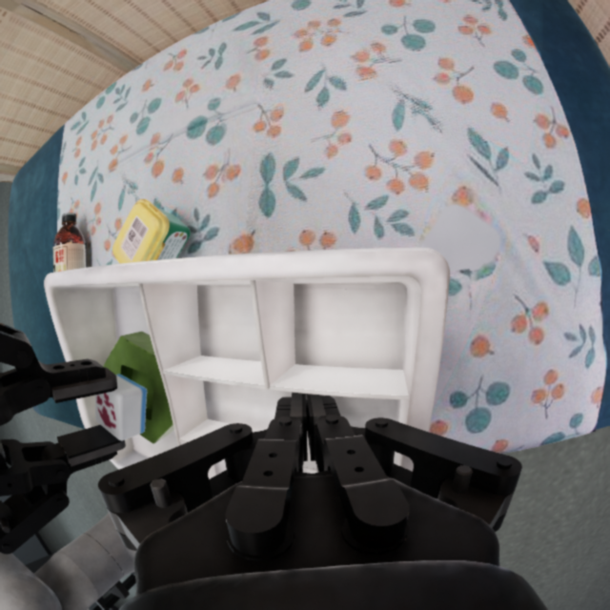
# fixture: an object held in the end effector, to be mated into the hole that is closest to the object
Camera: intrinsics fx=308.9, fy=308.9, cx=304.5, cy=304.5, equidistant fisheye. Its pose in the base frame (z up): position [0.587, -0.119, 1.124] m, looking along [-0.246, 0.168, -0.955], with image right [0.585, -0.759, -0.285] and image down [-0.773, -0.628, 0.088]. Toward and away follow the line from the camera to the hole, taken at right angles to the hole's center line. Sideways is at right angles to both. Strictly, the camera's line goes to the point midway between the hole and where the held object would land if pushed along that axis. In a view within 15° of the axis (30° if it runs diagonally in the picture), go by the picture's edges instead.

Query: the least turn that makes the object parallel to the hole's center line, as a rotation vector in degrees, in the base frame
[8, 3, 0]
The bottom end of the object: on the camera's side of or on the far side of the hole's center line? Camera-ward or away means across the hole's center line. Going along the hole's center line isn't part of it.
camera's side
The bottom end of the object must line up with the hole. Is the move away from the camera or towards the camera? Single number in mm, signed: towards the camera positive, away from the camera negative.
-8.8
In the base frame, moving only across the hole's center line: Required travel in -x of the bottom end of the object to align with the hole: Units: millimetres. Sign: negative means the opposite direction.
5.8
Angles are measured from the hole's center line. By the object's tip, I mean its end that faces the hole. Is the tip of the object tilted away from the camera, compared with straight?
No
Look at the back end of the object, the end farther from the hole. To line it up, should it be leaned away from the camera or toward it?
Toward it
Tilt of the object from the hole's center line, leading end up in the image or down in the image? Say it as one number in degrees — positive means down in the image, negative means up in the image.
6
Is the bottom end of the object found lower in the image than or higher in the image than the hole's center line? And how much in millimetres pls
lower, 4.7 mm
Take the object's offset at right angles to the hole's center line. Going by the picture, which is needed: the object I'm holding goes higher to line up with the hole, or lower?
higher
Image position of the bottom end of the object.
(132, 402)
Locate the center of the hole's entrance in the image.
(135, 392)
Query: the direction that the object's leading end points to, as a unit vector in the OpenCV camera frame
[0.43, -0.04, 0.90]
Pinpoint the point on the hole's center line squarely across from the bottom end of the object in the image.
(121, 398)
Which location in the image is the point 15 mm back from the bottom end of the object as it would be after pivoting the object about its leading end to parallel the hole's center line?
(113, 410)
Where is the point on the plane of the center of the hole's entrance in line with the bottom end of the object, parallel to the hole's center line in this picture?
(145, 395)
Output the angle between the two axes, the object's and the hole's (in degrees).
9 degrees
